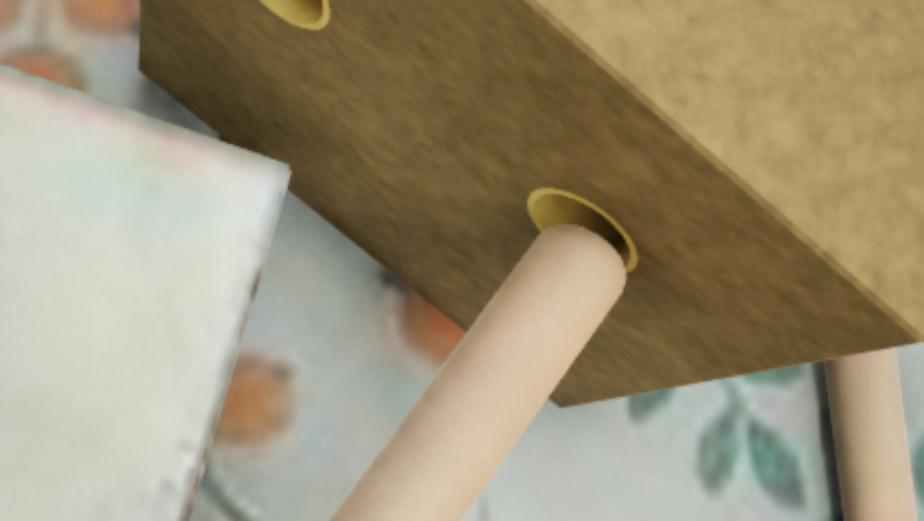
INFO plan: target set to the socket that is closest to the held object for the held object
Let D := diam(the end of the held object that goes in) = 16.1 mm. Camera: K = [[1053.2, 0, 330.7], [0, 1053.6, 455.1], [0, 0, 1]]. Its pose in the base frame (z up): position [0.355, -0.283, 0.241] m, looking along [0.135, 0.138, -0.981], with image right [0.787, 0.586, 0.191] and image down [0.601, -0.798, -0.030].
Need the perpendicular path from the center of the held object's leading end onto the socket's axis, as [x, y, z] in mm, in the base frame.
[-2.3, 0.0, -2.9]
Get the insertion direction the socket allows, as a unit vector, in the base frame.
[0.00, 1.00, 0.00]
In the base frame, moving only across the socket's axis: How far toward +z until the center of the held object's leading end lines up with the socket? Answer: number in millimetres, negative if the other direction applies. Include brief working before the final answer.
Move to the right ≈ -2.9 mm, along [0.98, 0.00, 0.21]
Move away from the viewer ≈ 2.3 mm, along [0.21, 0.00, -0.98]
z: -2.9 × 0.21 + 2.3 × -0.98 = -2.9 mm
=> -2.9
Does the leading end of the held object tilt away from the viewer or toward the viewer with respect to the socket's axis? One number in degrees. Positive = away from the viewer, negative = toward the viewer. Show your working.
If it were straight, the held object would be seen about 65° from end-on
It's seen about 61° from end-on
Its rear end leans 65 - 61 = 4° toward the viewer, so its leading end points away from the viewer
=> 4
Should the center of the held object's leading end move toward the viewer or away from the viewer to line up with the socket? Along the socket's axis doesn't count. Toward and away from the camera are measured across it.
Away
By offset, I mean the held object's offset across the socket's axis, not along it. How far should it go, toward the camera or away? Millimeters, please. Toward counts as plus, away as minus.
-2.3 mm
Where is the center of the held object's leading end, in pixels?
(593, 245)
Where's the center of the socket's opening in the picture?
(581, 232)
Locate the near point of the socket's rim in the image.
(596, 210)
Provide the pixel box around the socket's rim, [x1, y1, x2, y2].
[534, 193, 630, 268]
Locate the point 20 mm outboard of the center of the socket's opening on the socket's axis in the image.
(512, 327)
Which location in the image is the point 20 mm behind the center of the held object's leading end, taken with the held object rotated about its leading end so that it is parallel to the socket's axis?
(524, 342)
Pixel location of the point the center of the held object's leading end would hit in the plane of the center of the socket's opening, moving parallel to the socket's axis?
(599, 236)
